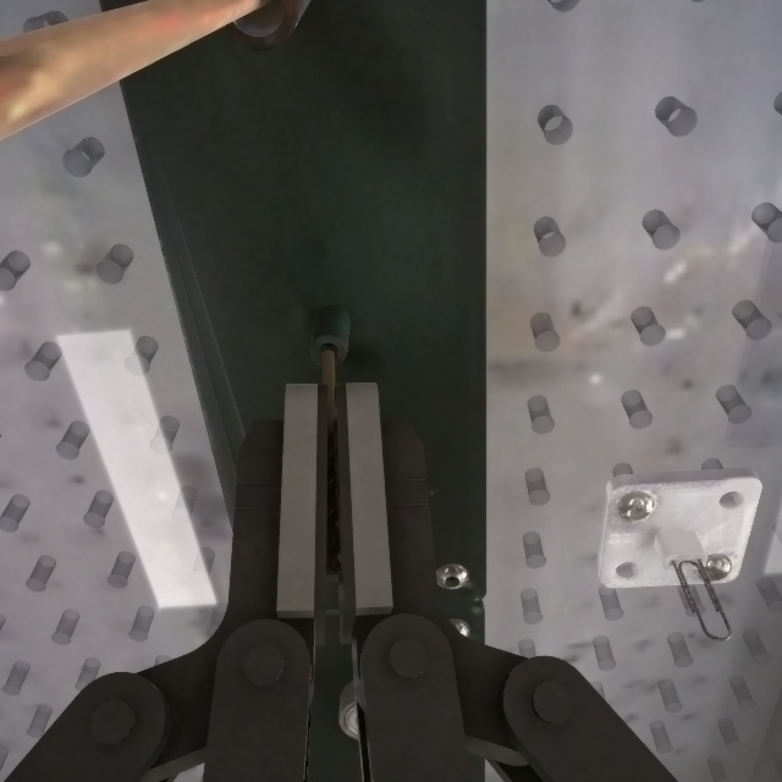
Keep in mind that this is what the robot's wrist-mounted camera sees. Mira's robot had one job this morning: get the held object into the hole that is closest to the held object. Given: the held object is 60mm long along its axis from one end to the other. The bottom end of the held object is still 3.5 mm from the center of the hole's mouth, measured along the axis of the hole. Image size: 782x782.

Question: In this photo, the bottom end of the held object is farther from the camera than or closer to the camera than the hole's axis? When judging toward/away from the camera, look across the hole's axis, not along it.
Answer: Closer
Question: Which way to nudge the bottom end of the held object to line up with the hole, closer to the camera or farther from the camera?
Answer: Farther
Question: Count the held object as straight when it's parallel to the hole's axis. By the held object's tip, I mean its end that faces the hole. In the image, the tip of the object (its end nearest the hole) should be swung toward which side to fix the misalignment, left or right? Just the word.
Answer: right
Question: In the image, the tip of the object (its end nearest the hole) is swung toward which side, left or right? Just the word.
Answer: left
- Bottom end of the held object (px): (328, 354)
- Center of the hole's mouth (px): (328, 351)
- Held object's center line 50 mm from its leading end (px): (332, 522)
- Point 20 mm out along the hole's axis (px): (321, 405)
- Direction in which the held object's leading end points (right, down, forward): [-0.08, -0.57, 0.82]
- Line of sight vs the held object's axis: 31.8 degrees
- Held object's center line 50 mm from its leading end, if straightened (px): (306, 520)
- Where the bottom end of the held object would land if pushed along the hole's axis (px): (329, 345)
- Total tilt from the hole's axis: 4.7 degrees
